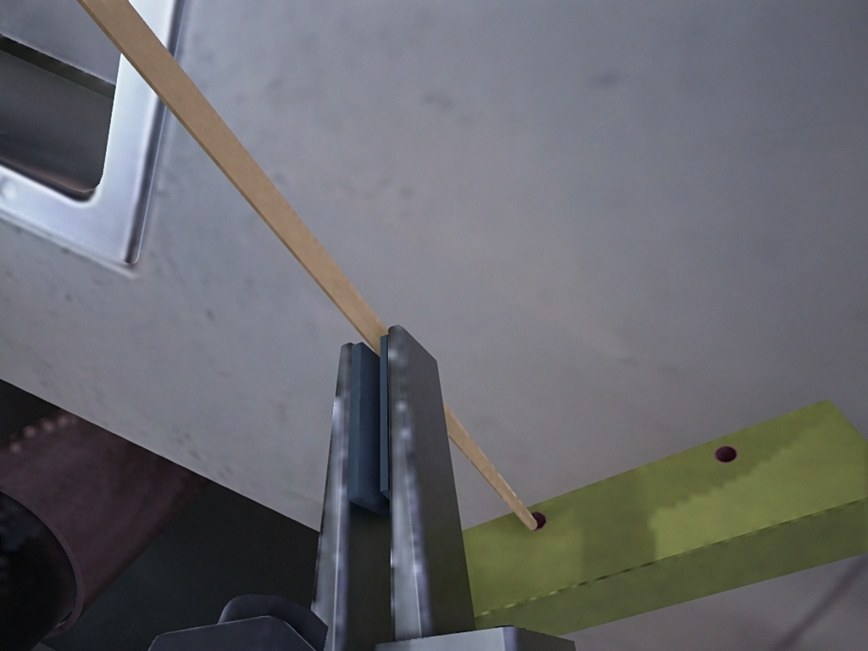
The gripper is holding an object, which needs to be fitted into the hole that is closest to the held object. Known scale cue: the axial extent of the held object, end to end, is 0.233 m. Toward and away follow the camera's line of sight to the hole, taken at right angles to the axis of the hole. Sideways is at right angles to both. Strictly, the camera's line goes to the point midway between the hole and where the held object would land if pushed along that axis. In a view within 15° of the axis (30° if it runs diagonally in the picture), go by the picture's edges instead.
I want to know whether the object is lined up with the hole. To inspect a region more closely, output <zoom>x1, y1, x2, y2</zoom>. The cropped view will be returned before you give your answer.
<zoom>480, 470, 580, 570</zoom>
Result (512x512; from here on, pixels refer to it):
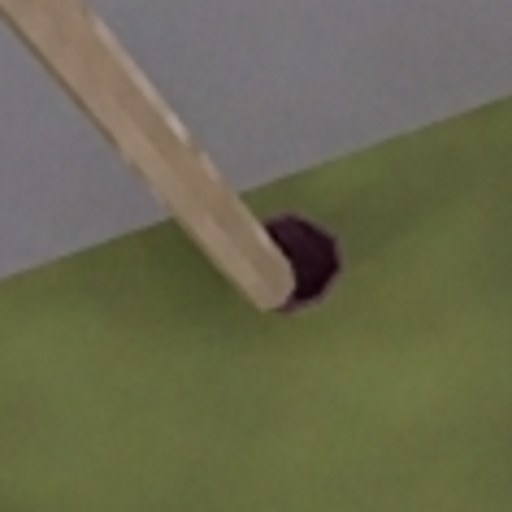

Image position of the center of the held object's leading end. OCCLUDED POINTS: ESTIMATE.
(267, 277)

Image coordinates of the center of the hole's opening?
(295, 259)

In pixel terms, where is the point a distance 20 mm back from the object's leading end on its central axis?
(170, 158)

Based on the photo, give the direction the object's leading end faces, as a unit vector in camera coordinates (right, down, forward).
[0.47, 0.67, 0.58]

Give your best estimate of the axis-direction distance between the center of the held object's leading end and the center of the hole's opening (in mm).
1 mm

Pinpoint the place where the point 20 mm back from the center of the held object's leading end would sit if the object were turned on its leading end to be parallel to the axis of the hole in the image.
(150, 132)

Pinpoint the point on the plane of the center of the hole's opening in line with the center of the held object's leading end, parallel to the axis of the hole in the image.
(275, 286)

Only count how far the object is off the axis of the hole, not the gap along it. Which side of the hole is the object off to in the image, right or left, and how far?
Left, 3 mm

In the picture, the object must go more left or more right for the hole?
More right

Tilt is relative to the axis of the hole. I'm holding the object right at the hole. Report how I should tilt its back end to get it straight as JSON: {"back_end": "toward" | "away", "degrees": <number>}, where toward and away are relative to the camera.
{"back_end": "away", "degrees": 9}

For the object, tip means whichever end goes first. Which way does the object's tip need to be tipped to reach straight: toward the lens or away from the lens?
Toward the lens, by 9°.

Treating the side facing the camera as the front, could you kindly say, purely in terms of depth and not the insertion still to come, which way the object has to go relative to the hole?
Toward the back

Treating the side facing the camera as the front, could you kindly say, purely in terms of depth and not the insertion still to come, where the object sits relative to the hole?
In front of it
